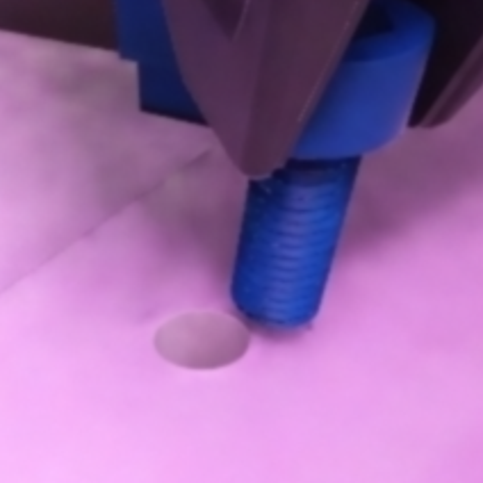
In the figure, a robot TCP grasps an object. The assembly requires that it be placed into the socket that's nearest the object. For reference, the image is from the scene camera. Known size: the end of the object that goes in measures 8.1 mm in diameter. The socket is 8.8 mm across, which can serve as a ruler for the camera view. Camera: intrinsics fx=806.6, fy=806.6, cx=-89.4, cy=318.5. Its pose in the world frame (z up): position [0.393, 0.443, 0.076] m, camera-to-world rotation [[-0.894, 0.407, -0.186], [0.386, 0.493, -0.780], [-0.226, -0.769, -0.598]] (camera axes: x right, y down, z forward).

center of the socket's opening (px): (200, 337)
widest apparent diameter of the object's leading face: 91 px
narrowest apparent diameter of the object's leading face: 57 px
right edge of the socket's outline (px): (249, 339)
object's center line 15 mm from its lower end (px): (302, 170)
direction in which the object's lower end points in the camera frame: [0.15, 0.70, 0.70]
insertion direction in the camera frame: [0.23, 0.77, 0.60]
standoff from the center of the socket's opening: 3 mm
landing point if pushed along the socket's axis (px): (272, 325)
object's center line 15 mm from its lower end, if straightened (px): (281, 161)

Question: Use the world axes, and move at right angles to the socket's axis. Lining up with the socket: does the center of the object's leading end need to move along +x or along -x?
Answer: +x

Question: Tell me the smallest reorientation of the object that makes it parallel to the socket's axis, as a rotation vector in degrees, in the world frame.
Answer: [8, 1, 0]

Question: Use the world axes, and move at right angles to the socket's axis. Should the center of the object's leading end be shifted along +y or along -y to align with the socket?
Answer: -y

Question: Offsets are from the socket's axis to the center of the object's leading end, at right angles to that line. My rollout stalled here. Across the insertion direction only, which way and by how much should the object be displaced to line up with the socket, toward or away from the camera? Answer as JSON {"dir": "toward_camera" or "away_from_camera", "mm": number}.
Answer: {"dir": "toward_camera", "mm": 2}

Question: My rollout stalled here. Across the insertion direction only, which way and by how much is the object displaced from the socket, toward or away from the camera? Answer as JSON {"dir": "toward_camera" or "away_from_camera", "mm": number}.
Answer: {"dir": "away_from_camera", "mm": 2}

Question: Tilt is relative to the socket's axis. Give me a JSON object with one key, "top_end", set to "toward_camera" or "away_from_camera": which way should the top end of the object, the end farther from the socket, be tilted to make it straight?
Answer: {"top_end": "away_from_camera"}

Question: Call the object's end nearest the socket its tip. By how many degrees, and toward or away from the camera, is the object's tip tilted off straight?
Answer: 5 degrees, away from the camera.

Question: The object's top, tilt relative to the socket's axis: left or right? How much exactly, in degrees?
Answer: right, 6 deg

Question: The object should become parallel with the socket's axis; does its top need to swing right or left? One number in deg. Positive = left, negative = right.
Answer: 6

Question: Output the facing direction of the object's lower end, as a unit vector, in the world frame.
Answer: [0.02, -0.14, -0.99]
